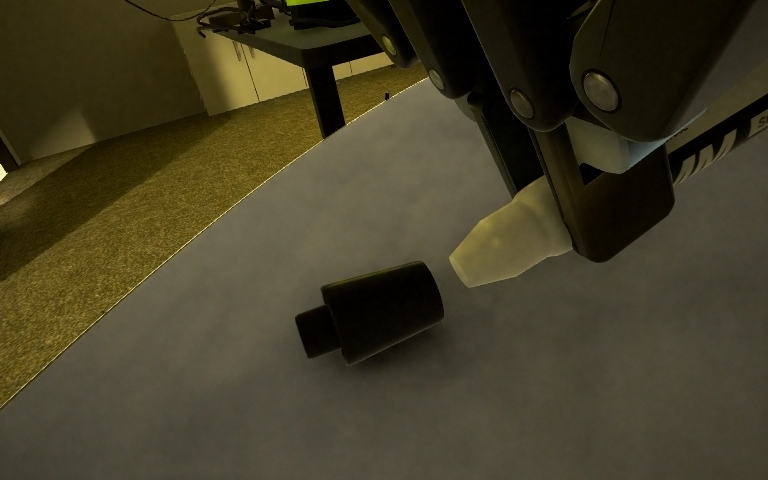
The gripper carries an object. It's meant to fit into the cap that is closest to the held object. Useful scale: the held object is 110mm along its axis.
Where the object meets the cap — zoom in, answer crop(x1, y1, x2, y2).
crop(380, 160, 580, 360)
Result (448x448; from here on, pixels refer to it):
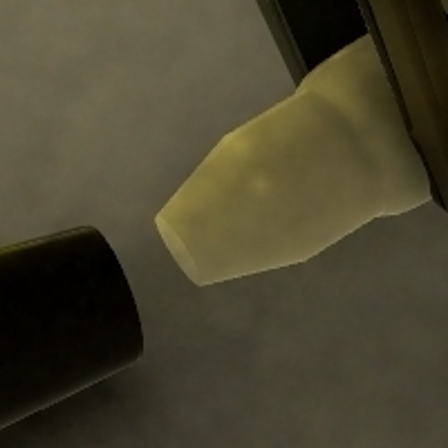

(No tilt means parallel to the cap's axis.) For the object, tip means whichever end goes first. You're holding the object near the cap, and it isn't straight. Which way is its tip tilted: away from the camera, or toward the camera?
away

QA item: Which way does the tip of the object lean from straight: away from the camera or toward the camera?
The tip leans 8° away from the camera.

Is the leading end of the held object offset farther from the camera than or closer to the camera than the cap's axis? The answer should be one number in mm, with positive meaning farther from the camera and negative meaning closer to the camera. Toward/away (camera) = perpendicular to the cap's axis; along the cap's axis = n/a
-7

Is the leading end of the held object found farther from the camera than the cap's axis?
No

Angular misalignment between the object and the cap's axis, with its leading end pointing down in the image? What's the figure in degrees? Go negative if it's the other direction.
+11

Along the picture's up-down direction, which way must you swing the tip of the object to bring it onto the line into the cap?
Upward

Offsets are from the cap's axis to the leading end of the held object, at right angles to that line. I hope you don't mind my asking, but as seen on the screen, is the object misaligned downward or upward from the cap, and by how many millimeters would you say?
Upward, 2 mm

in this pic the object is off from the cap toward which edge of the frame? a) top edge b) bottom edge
a
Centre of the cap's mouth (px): (108, 293)
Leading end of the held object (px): (178, 250)
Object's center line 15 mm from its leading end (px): (305, 172)
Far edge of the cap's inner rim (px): (92, 298)
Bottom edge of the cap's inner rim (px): (133, 361)
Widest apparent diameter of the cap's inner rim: 142 px
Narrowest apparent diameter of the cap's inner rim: 35 px
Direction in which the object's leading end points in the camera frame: [-0.86, 0.51, -0.09]
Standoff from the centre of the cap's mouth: 6 mm
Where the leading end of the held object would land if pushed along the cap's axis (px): (118, 272)
